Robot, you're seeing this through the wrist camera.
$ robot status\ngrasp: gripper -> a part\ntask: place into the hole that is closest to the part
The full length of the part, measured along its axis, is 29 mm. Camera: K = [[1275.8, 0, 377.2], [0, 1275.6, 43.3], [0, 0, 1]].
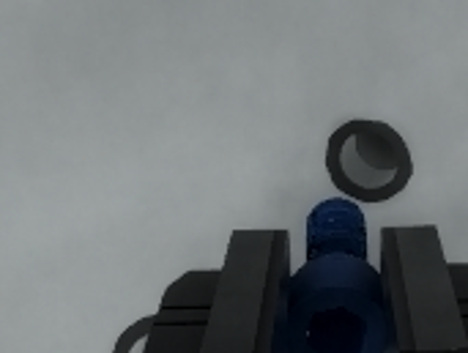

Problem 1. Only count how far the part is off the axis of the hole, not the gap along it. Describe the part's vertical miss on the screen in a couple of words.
Too far down
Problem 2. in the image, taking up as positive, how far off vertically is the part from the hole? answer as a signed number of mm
-6 mm
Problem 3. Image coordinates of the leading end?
(336, 222)
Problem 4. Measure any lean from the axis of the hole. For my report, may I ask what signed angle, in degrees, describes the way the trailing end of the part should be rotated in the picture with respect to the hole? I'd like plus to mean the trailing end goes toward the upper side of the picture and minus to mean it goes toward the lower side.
+7.7°
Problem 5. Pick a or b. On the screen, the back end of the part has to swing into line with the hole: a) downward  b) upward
b
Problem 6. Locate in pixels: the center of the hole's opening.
(368, 161)
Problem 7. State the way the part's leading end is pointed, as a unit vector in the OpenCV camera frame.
[-0.03, -0.33, 0.94]
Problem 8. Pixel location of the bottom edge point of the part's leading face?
(336, 249)
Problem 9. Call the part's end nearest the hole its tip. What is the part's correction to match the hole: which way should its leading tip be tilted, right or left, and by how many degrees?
Right, 14.4 degrees
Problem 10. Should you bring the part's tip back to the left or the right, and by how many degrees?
The right, 14.4°
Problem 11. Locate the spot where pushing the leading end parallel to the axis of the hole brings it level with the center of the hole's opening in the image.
(355, 197)
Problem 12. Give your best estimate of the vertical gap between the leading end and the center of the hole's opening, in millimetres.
11 mm
